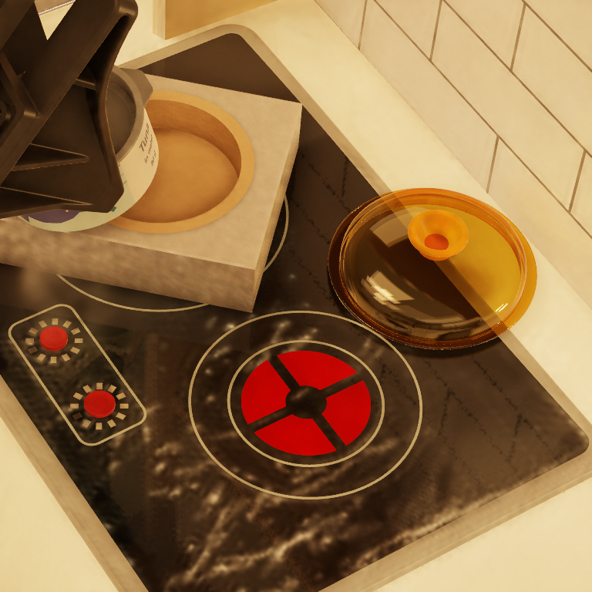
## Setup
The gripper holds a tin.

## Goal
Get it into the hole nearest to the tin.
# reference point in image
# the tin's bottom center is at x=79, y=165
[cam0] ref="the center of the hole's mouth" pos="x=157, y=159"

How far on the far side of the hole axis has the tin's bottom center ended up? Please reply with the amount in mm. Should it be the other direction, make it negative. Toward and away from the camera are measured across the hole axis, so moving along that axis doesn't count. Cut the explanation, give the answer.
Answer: -11.4
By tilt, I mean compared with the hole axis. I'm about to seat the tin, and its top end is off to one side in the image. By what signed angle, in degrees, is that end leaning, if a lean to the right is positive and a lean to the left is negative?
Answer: -14°
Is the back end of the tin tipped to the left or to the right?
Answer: left
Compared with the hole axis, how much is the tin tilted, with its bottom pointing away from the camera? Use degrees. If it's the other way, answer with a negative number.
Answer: 4
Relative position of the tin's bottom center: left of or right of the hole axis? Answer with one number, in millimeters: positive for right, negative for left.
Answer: -31.4
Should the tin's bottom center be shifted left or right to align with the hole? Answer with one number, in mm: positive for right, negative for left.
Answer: 31.4
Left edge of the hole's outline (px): x=73, y=159
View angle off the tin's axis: 41 degrees
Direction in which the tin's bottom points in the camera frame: [0.17, 0.56, 0.81]
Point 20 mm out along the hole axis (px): x=158, y=125
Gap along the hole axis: 8.6 mm
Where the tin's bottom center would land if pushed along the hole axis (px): x=79, y=180
